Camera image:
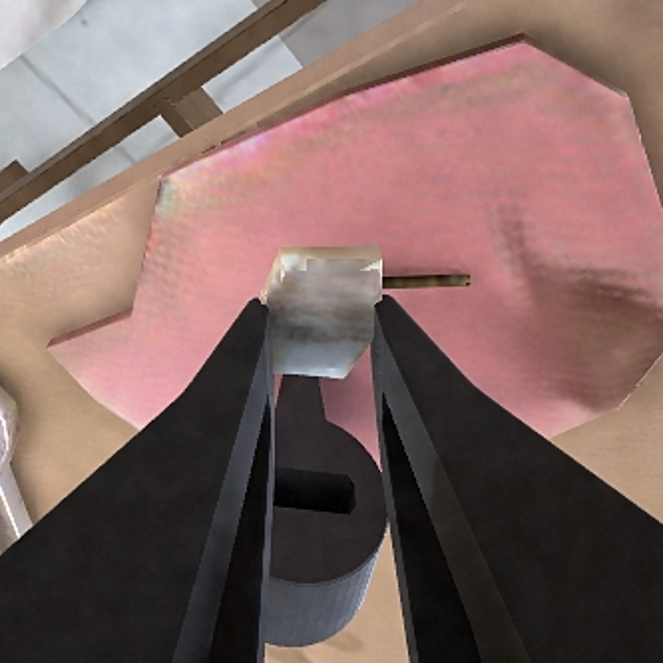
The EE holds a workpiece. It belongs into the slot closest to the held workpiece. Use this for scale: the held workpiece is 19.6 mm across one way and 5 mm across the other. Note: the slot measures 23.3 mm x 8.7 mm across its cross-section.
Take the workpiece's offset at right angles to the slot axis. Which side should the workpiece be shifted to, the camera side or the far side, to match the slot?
The far side, 9 mm.
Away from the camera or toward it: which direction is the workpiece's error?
Toward the camera.
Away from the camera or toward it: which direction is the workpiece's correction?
Away from the camera.
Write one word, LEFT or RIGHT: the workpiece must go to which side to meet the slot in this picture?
RIGHT
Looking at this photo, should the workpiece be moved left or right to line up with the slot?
It should be moved right.
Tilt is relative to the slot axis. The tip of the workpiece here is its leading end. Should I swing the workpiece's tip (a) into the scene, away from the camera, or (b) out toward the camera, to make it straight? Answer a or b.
b
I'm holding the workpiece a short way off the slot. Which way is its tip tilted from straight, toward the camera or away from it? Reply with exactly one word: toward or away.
away
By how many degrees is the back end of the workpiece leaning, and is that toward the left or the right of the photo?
2°, toward the right.
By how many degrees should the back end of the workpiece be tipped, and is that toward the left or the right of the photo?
2°, toward the left.
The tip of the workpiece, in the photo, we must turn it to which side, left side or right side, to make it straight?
right
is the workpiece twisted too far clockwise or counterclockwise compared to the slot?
counterclockwise
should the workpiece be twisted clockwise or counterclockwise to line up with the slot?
clockwise
